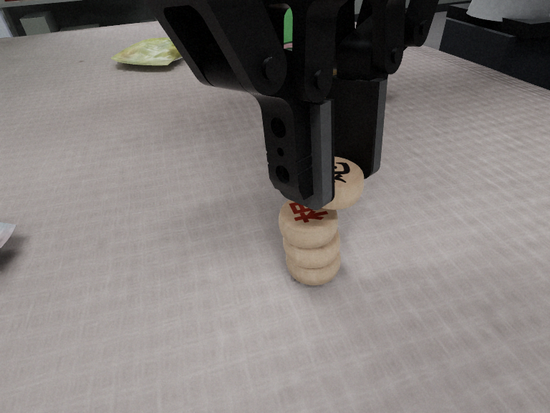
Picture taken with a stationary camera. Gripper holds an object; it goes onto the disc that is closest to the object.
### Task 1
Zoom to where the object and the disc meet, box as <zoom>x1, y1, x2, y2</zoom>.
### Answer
<zoom>260, 110, 420, 270</zoom>
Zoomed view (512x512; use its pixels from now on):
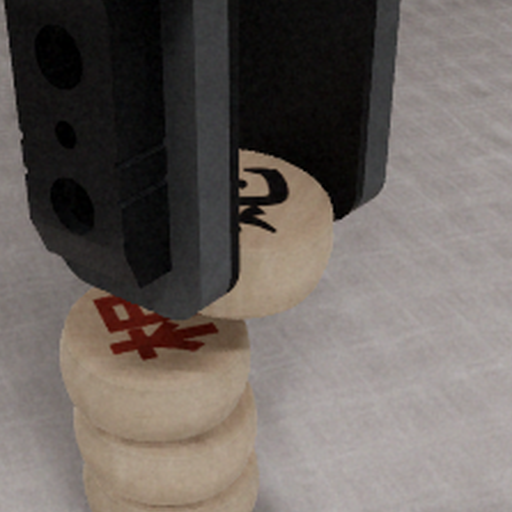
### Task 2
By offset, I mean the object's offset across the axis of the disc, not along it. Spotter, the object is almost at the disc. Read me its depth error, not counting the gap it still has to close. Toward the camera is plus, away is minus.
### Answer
-4.1 mm
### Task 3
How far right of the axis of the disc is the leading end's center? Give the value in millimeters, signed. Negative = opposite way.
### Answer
+8.3
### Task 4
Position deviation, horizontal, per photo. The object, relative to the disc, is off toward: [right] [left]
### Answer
Right
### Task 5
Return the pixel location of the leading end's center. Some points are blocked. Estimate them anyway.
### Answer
(224, 265)
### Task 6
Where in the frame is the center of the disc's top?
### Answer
(155, 321)
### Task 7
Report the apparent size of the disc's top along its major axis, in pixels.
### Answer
183 px
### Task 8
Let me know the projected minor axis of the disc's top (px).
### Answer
115 px
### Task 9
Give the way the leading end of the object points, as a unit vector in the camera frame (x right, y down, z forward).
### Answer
[-0.03, 0.78, 0.62]
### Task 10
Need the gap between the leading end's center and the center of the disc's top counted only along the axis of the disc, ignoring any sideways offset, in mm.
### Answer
6.3 mm
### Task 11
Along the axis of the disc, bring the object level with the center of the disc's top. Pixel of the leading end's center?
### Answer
(221, 304)
